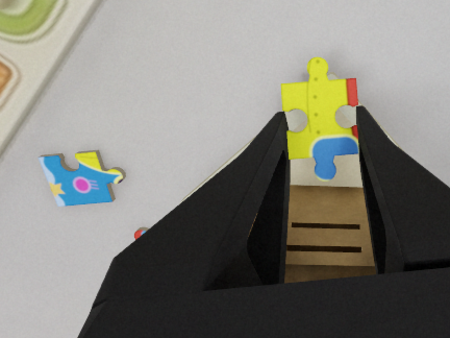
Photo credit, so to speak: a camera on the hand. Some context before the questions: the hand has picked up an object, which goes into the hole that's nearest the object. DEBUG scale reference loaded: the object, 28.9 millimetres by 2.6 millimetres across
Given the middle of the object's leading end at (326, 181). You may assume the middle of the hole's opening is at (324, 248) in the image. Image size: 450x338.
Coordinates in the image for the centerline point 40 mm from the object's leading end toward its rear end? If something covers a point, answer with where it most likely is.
(318, 76)
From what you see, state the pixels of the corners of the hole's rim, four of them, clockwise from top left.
(286, 244), (361, 246), (362, 252), (285, 250)
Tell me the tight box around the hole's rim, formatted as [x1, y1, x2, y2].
[285, 244, 362, 252]
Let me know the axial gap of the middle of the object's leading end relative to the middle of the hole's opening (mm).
27.7 mm
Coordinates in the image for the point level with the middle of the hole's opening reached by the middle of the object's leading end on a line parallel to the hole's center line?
(323, 242)
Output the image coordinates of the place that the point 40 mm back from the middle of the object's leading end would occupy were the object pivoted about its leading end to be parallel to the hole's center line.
(330, 77)
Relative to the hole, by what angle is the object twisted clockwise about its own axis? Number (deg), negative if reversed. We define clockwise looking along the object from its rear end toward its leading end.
0
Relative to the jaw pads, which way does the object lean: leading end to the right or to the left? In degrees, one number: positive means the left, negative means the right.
0
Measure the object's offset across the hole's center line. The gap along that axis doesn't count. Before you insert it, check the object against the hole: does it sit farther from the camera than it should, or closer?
Farther
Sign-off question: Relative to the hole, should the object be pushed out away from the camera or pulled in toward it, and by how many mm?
In toward the camera, 3.8 mm
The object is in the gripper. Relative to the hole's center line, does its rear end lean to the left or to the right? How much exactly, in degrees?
left, 7 degrees
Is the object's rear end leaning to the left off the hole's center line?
yes
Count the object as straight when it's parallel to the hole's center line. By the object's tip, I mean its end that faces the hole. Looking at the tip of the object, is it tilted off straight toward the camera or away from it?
Toward
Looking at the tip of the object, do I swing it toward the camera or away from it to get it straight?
Away
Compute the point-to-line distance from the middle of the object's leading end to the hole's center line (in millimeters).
3.8 mm
